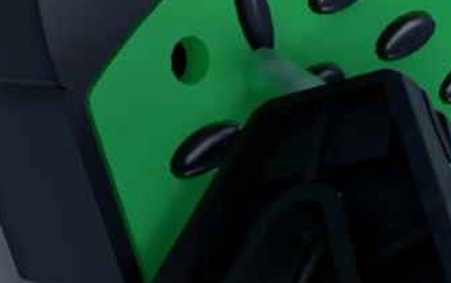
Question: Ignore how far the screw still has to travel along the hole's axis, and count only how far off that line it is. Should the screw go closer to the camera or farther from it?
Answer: Closer
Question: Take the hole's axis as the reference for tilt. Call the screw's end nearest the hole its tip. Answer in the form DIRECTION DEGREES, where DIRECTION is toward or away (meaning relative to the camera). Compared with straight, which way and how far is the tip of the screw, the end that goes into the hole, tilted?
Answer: away 3
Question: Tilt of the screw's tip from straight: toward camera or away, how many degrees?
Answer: Away, 3°
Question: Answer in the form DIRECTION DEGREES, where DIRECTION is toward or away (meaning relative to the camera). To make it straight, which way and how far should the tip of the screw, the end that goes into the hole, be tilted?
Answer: toward 3
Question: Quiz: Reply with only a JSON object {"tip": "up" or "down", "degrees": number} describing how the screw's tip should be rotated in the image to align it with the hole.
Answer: {"tip": "down", "degrees": 20}
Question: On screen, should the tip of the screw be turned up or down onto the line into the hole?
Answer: down
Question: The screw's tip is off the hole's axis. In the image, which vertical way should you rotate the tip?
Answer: Down
